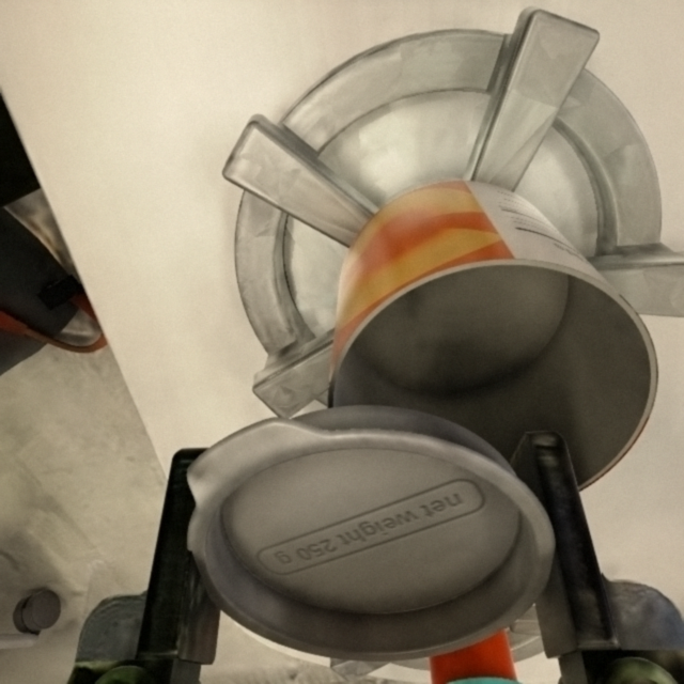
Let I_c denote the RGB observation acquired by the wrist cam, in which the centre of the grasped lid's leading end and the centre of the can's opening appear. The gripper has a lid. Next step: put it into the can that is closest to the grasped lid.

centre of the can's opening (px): [487, 408]
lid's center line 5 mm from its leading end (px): [368, 546]
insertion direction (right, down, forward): [0.04, -0.51, 0.86]
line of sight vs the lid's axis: 52°
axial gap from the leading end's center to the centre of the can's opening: 14.4 mm
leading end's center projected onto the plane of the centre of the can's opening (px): [367, 471]
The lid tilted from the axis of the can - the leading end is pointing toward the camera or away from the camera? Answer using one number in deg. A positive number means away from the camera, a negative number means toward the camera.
-2
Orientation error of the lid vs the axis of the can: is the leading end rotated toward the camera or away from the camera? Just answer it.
toward
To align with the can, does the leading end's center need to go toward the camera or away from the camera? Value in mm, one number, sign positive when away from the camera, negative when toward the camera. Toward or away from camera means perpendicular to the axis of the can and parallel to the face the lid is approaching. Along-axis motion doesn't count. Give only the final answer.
-13.4
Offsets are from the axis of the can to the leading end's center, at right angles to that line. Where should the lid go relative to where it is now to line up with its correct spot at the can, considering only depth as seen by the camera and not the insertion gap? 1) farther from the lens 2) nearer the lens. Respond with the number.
2
